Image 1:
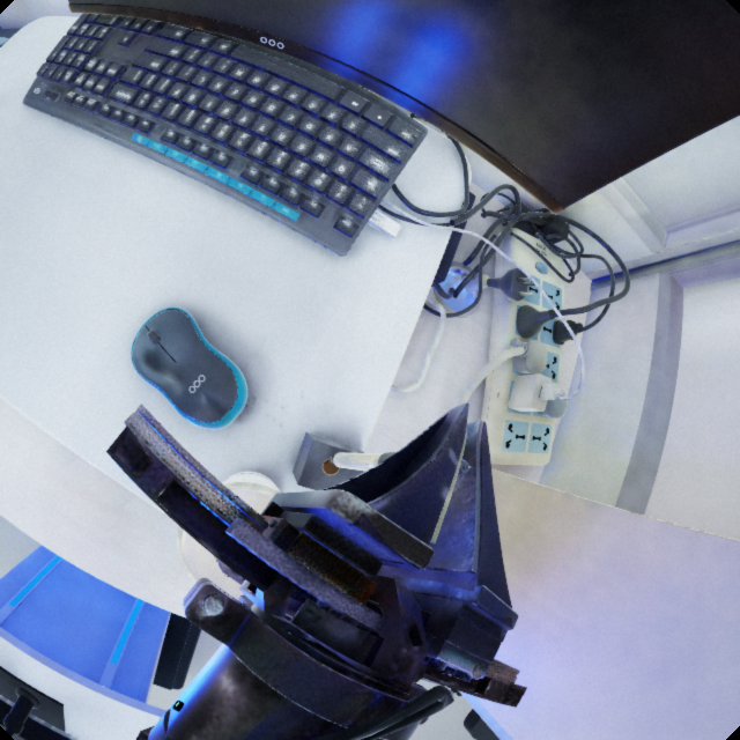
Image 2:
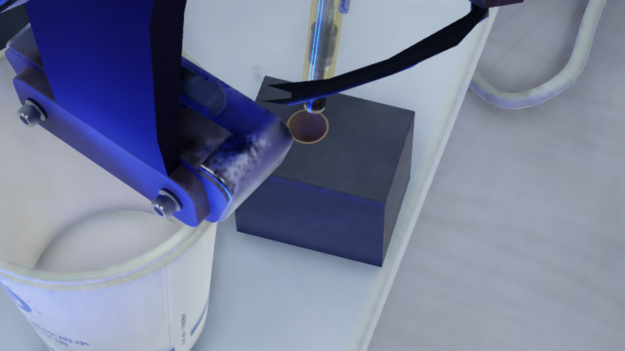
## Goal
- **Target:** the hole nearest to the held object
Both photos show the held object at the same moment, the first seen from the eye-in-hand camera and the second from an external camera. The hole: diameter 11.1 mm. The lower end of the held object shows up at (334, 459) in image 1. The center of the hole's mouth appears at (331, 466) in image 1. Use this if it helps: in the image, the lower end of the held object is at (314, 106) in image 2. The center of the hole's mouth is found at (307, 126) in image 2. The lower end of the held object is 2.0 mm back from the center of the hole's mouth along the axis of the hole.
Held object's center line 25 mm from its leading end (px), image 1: (348, 460)
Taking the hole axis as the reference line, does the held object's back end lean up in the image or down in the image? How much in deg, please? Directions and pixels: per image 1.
9.9° up
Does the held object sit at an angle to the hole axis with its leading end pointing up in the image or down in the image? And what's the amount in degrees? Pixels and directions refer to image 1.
9.9° down
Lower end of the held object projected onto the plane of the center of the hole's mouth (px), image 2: (314, 110)
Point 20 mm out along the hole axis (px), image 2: (306, 86)
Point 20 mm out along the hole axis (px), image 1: (337, 474)
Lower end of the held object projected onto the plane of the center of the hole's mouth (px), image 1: (334, 458)
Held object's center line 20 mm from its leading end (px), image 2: (320, 56)
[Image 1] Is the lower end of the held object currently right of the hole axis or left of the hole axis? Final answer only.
Right
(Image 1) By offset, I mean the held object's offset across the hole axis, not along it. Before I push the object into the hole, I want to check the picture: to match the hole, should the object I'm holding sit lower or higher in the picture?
lower
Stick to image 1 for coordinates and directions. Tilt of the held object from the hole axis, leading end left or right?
Left
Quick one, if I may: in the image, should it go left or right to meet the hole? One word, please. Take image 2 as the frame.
left
